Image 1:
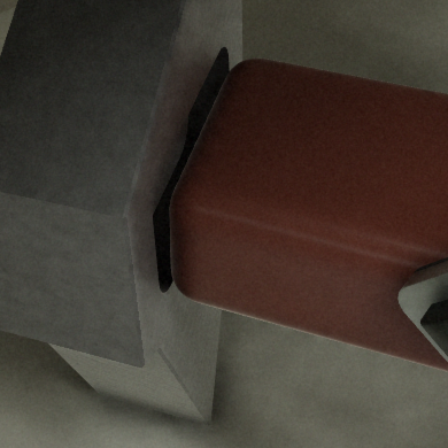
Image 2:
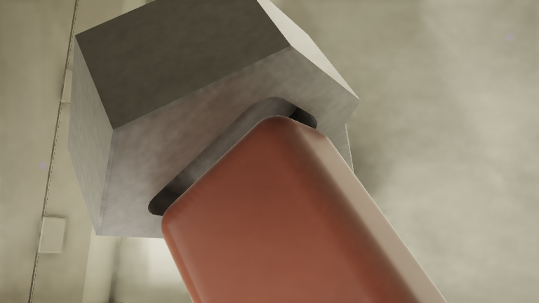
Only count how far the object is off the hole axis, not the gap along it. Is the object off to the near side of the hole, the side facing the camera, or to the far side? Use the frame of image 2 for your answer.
far
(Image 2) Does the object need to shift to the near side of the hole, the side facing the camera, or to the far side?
near
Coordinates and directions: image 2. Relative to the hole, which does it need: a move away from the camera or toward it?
toward
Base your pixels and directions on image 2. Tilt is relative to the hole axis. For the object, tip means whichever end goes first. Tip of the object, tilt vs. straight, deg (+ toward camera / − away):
3°
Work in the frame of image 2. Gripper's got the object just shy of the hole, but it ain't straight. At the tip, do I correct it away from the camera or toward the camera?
Away
